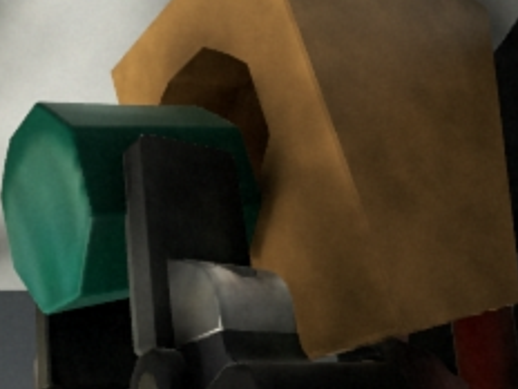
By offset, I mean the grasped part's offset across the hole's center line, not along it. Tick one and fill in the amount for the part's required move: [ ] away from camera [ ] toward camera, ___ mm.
Away from camera, 3.0 mm
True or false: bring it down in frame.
False
